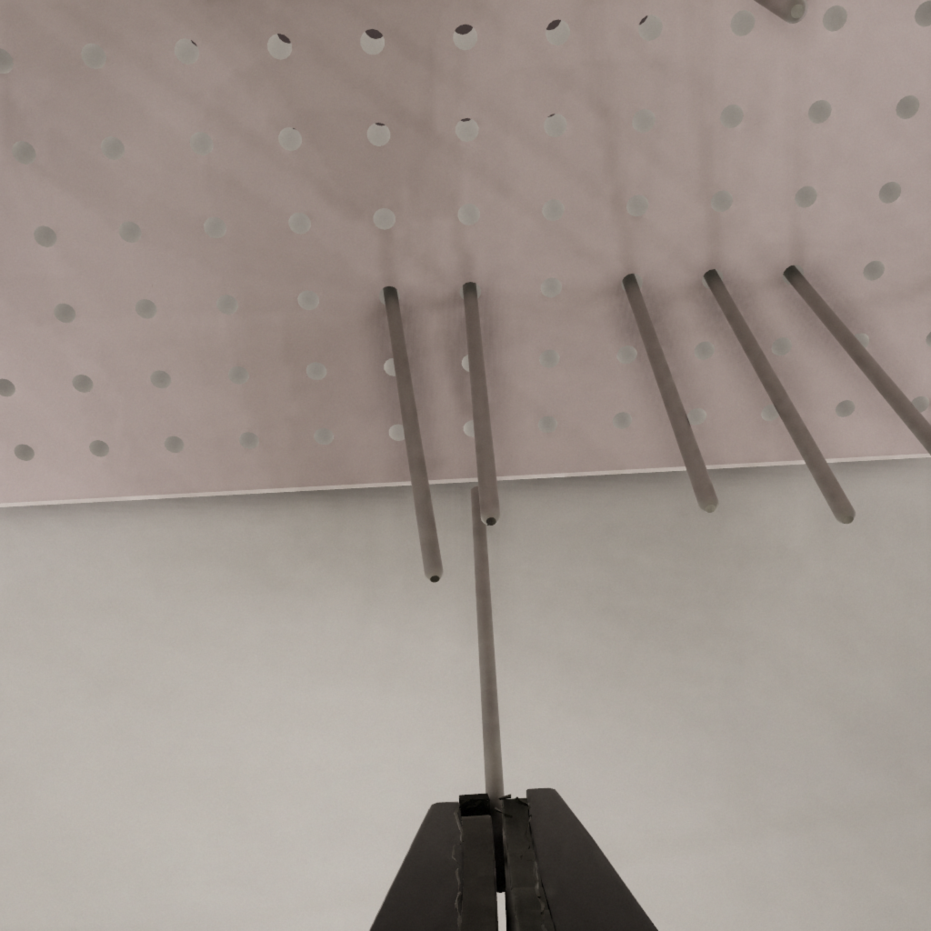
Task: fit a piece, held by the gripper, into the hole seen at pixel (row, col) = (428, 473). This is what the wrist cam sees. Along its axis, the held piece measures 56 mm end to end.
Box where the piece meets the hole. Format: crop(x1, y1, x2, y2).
crop(290, 380, 590, 680)
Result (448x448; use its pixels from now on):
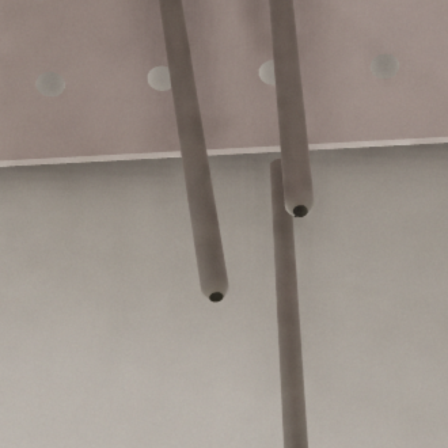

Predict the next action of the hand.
Swing the piece's back end 3° nearer to the camera, pivoting on its leading end. Shift the piece 4 mm nearer to the camera. Then guide it straight in.

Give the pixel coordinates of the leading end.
[279, 162]

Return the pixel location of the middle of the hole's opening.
[273, 72]

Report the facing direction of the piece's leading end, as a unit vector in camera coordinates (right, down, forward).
[-0.03, -0.59, 0.81]

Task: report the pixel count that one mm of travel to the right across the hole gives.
11.3

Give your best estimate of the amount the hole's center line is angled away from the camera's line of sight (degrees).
31

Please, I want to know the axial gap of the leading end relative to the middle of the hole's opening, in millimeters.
9

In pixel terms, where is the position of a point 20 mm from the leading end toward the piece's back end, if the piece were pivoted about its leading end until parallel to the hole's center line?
[291, 314]

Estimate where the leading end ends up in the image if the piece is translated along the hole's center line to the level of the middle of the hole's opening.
[275, 107]

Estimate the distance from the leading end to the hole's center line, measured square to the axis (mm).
4
